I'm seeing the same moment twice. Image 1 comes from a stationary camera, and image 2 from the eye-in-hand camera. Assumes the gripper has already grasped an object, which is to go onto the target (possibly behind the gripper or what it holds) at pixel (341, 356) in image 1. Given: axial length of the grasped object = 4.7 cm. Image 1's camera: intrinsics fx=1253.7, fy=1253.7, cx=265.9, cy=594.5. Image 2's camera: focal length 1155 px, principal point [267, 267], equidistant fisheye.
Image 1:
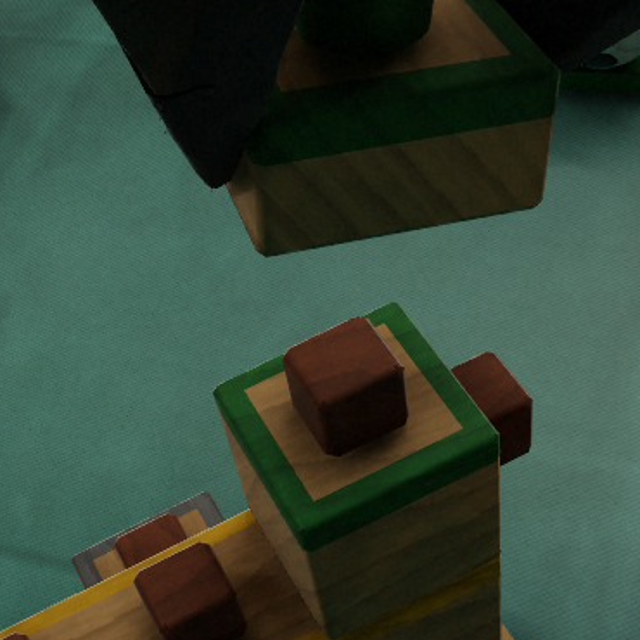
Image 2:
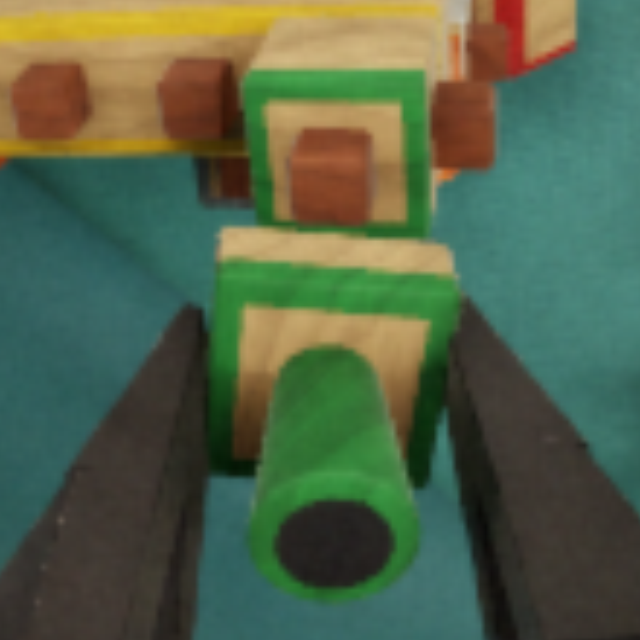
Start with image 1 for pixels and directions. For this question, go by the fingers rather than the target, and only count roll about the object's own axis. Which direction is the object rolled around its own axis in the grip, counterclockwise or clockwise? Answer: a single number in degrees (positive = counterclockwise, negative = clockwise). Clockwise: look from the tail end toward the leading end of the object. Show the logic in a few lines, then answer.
Across its leading end, its midline runs from [223, 187] to [490, 140]
Square in the fingers, that would run from [230, 198] to [481, 130]
So it's rolled about 9° clockwise
=> -9
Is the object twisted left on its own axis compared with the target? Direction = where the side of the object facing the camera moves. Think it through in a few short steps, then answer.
Across its leading end, its midline runs from [223, 187] to [490, 140]
Matched to the target, that would run from [230, 199] to [480, 130]
So it's rolled about 10° left
=> yes
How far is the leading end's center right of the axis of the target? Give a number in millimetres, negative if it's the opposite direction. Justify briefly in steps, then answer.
Leading end at [359, 163], target at [341, 356]
Gap along the axis ≈ 32.9 mm
Pushed straight on, it lands at [384, 358]
Its miss has a component of 41.7 px right
Scale that way ≈ 7.44 px/mm
Offset = 41.7 / 7.44 = 5.6 mm
=> 5.6
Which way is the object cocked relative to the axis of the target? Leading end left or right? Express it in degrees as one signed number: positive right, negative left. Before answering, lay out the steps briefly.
Leading end at [359, 163]
10 mm back along its center line: [360, 77]
If it were straight, that would be at [349, 88]
The difference has a component of 13.0 px right
At about 9.51 px/mm, that's 13.0 / 9.51 = 1.4 mm
Its tail end leans asin(1.4 / 10) = 8° that way, so its leading end points left
=> -8
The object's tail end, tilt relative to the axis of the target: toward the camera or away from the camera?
away
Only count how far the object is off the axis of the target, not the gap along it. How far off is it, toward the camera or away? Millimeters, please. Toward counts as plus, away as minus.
+1.6 mm
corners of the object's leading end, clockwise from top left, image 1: [192, 120], [443, 79], [546, 211], [258, 264]
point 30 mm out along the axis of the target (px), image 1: [312, 183]
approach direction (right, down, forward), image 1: [0.16, 0.51, 0.85]
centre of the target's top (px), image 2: [326, 195]
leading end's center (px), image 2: [324, 332]
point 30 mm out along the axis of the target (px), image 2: [293, 299]
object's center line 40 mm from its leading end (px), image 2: [332, 505]
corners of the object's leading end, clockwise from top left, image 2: [220, 222], [449, 241], [417, 431], [207, 415]
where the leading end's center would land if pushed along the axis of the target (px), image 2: [355, 214]
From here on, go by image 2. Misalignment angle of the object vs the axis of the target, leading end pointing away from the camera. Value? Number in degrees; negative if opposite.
10
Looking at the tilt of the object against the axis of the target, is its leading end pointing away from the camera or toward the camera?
away
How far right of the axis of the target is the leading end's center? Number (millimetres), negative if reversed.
5.5
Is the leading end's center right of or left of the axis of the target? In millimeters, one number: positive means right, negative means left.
5.5
